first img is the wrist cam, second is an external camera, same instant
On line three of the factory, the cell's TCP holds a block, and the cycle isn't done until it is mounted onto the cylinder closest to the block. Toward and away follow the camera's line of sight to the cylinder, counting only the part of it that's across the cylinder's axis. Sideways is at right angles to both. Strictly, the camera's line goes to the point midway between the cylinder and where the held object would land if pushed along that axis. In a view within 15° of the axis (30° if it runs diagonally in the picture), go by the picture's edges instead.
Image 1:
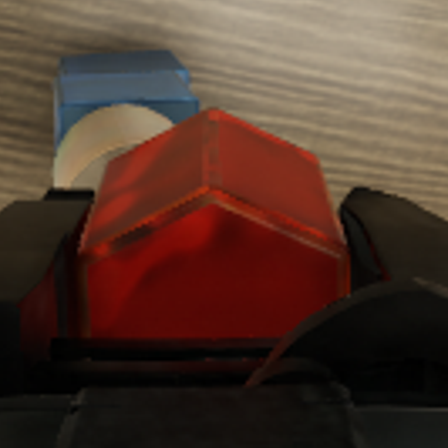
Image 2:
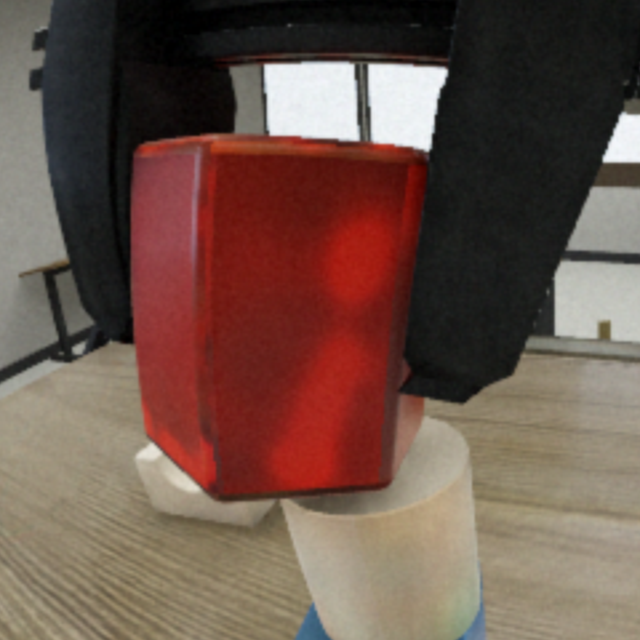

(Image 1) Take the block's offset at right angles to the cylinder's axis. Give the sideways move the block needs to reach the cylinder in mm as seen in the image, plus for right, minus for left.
-11.7 mm

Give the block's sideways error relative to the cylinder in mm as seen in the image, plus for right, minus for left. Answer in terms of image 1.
+11.7 mm

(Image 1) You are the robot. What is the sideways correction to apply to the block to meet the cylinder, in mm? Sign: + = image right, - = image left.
-11.7 mm

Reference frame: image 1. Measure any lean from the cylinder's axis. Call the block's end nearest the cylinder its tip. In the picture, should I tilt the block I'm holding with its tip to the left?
Yes

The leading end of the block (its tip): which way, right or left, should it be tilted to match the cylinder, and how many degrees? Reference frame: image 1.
Left, 11°
